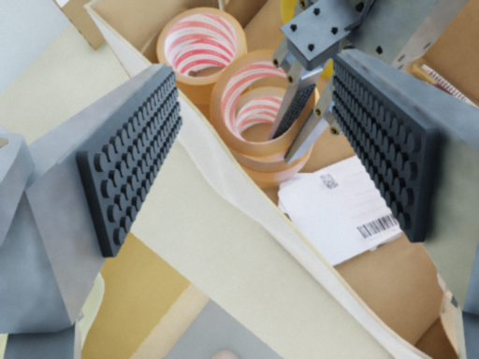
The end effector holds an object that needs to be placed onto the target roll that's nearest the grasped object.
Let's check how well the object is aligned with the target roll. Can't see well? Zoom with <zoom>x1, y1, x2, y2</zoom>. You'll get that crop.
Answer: <zoom>200, 30, 360, 190</zoom>
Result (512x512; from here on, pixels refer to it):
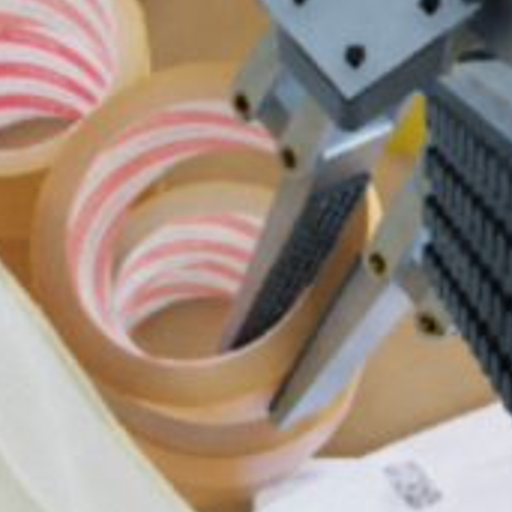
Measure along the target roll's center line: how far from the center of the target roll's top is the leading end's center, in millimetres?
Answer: Hard to tell at this size: probably 11 to 56 mm. A closer look would settle it.
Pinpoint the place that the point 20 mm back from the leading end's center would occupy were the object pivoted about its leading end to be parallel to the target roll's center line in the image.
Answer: (224, 234)
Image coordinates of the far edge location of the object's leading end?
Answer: (217, 109)
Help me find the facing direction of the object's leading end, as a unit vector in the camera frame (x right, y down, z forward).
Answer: [0.32, 0.10, 0.94]
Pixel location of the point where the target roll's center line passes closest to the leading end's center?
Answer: (219, 264)
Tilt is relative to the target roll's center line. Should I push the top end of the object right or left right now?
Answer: Right
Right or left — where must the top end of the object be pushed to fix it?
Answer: It must be pushed to the right.
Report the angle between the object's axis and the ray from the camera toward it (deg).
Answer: 21.1
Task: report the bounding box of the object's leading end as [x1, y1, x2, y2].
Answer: [73, 108, 387, 424]
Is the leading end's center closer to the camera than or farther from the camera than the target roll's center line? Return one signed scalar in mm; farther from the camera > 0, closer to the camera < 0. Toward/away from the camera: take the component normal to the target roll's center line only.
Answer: 0
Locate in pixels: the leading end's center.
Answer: (223, 264)
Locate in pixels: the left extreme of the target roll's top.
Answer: (69, 315)
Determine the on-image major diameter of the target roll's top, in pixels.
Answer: 301
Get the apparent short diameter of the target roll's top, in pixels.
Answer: 275
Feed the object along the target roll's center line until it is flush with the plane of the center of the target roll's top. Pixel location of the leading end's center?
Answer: (223, 314)
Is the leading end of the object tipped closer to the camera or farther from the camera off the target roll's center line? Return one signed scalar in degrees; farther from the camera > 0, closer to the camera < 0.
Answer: 10.1
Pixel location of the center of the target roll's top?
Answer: (219, 314)
